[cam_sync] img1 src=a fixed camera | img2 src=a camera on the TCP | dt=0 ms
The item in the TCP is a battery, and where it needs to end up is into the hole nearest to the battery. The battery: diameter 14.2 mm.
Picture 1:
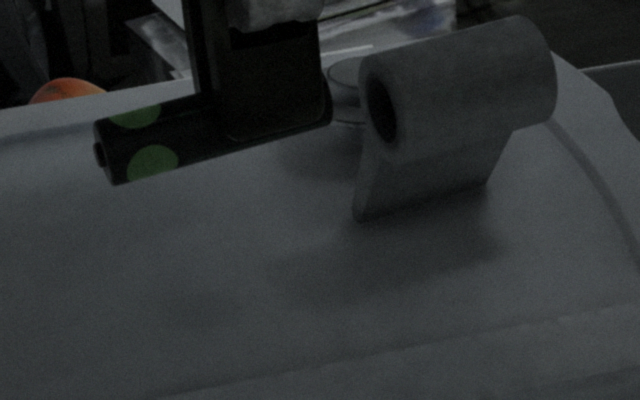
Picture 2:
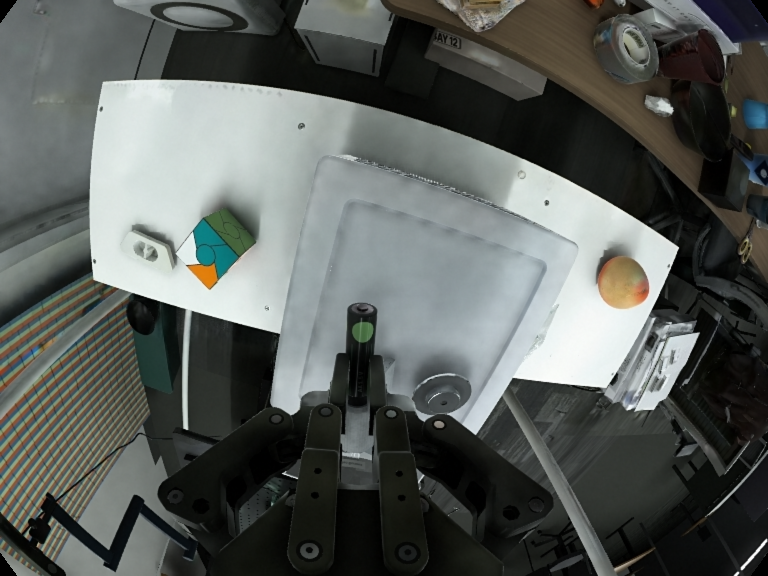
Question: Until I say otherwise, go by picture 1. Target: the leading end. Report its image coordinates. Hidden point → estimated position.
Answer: [322, 93]
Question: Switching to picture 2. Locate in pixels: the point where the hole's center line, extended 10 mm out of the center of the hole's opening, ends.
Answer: [357, 384]
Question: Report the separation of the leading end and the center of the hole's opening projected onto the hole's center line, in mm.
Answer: 13.6 mm
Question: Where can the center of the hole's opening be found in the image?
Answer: [356, 397]
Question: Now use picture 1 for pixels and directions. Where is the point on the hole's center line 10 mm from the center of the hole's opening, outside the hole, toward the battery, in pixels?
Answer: [340, 122]
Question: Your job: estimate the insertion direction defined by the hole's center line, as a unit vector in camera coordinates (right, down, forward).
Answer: [0.92, -0.28, 0.28]
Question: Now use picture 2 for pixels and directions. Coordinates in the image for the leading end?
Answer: [357, 389]
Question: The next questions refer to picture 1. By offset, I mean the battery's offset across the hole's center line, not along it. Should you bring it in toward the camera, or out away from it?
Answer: Out away from it
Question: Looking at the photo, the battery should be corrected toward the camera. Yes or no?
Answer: No
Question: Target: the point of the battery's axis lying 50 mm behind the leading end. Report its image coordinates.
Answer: [99, 155]
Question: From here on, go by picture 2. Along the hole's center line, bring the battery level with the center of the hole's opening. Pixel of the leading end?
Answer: [356, 407]
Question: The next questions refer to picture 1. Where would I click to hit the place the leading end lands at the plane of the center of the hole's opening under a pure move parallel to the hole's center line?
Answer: [378, 78]
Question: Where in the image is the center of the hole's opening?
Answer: [381, 110]
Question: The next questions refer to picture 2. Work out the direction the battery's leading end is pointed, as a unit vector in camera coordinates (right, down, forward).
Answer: [-0.09, 0.91, 0.40]
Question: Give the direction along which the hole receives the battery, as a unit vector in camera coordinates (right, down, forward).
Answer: [-0.09, 0.91, 0.40]
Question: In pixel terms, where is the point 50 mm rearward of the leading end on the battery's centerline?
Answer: [362, 307]
